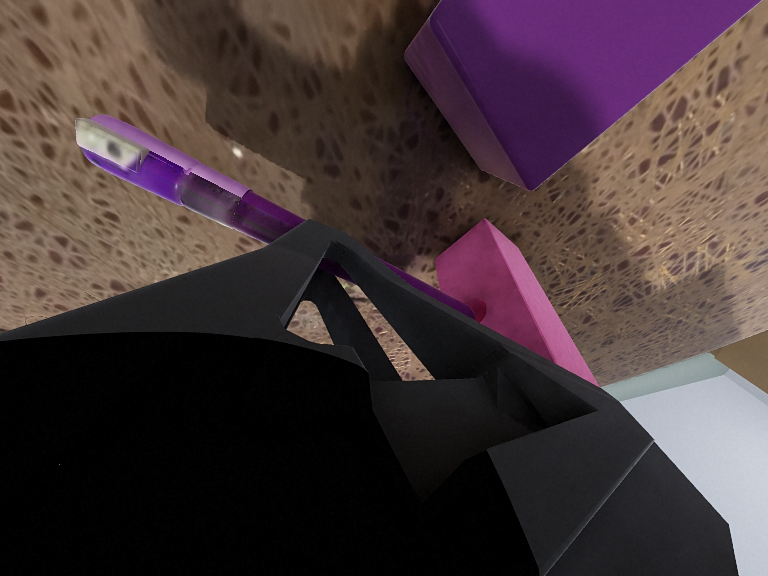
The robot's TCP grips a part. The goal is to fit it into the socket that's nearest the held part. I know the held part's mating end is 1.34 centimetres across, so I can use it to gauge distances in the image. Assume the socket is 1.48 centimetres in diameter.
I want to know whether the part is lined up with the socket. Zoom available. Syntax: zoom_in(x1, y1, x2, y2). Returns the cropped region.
zoom_in(420, 270, 520, 370)
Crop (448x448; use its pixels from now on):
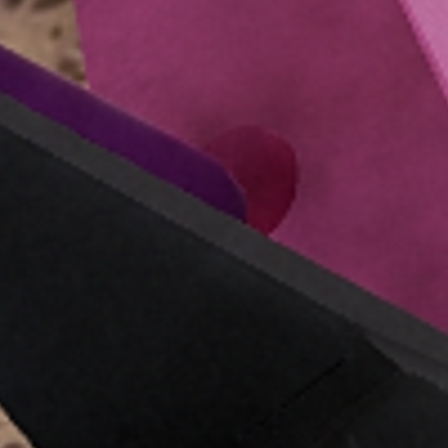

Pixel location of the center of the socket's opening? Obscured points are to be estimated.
[234, 188]

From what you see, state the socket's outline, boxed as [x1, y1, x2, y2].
[178, 125, 297, 255]

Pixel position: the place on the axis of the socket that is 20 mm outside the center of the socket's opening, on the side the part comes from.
[103, 109]

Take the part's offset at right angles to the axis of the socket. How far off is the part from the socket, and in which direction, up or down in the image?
4.7 mm down

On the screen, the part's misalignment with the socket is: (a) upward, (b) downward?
(b) downward

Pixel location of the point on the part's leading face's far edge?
[172, 203]

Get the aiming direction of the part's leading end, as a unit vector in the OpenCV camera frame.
[0.85, 0.40, 0.35]

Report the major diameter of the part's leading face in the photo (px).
113

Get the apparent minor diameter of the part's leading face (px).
80

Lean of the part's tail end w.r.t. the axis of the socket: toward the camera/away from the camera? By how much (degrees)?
4° away
